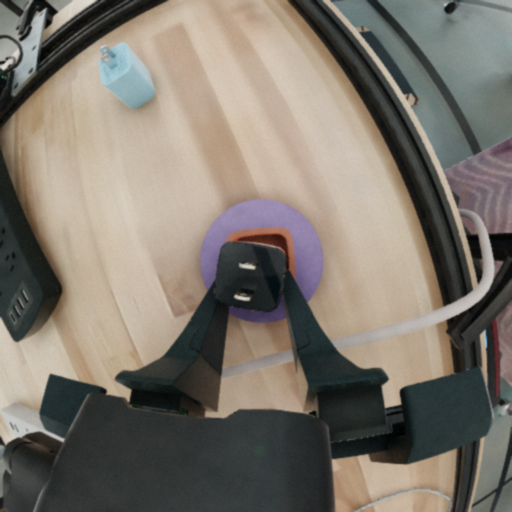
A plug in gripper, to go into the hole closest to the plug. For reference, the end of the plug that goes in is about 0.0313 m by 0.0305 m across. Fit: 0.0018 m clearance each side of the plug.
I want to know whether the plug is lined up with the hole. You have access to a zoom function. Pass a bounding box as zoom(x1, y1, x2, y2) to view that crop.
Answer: zoom(200, 210, 310, 320)
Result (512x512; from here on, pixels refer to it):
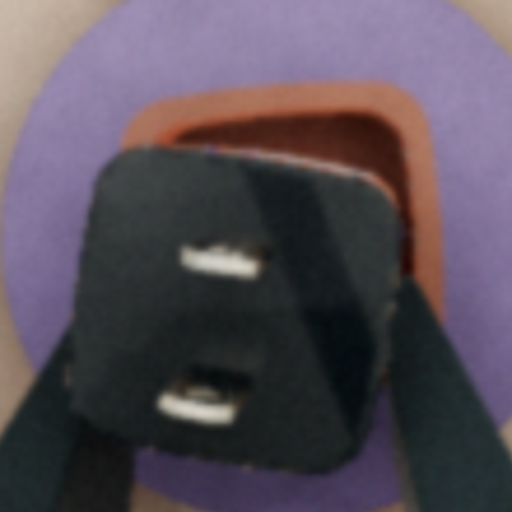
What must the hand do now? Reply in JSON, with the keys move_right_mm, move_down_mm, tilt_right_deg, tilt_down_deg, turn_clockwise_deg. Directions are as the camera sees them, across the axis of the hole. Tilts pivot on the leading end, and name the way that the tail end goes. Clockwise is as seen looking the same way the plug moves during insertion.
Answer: {"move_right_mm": 1.5, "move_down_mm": -4.0, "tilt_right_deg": 0, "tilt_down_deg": -1, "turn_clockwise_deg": -14}
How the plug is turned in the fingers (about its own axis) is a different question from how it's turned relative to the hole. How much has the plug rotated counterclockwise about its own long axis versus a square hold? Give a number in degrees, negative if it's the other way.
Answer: -14
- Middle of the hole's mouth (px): (281, 241)
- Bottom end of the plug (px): (267, 273)
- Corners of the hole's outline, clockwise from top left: (140, 121), (405, 100), (423, 362), (159, 377)
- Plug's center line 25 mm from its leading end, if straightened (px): (244, 292)
